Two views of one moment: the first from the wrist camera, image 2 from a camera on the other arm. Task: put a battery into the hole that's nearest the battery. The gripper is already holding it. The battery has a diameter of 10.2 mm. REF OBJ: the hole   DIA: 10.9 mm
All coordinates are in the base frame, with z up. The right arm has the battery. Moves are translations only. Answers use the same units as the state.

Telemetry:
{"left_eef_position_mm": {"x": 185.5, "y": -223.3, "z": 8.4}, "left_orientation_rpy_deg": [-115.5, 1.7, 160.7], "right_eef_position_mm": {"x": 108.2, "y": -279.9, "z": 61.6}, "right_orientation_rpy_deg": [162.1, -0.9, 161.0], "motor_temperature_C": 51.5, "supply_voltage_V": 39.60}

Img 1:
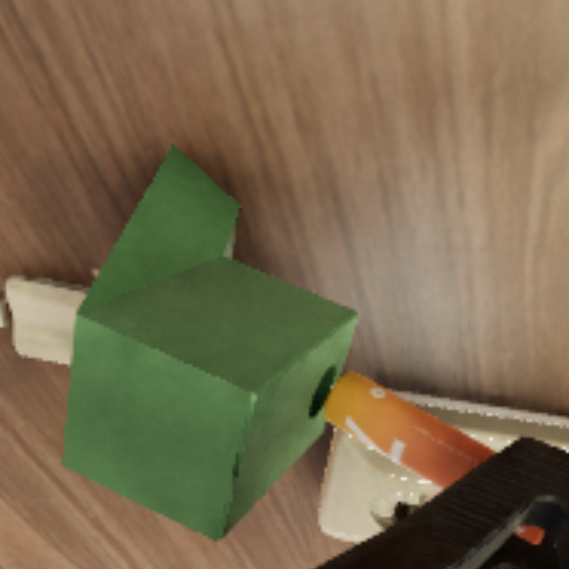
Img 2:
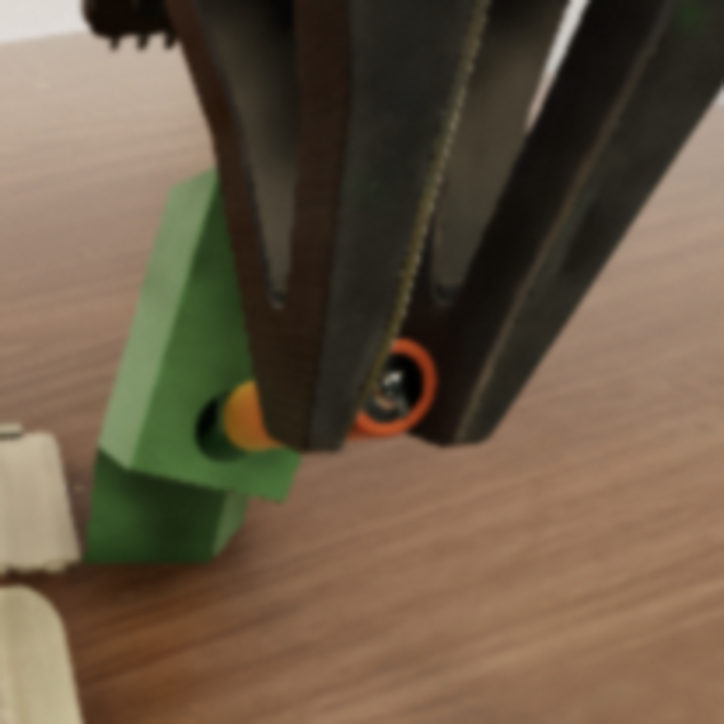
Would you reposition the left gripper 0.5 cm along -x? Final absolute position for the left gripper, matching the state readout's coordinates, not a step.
{"x": 180.5, "y": -223.3, "z": 8.4}
